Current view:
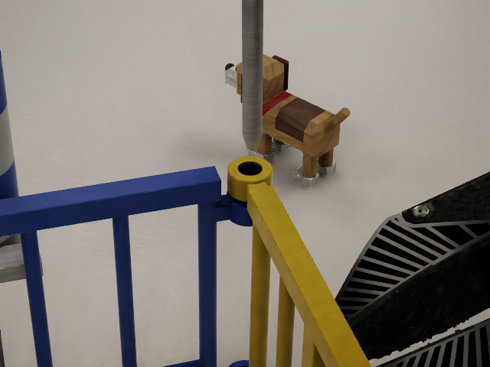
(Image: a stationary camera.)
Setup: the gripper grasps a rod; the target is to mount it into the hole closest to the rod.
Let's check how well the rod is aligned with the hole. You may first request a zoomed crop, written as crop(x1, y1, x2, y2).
crop(190, 60, 330, 200)
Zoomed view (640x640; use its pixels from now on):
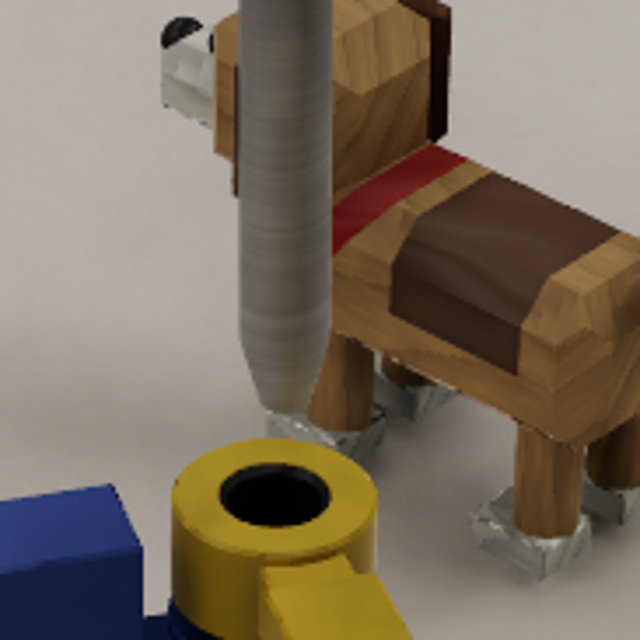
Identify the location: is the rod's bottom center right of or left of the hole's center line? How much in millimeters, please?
right, 1 mm
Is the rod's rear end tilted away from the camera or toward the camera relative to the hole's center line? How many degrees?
away, 1°
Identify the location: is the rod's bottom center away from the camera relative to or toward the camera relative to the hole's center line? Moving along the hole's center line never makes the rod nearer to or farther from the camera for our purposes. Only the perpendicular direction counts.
toward
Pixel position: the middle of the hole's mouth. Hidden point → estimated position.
(274, 494)
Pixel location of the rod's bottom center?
(284, 399)
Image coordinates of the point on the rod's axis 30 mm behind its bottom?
(286, 5)
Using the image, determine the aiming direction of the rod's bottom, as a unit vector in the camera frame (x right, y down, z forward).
[0.00, 0.81, 0.58]
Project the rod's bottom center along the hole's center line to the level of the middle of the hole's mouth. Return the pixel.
(281, 508)
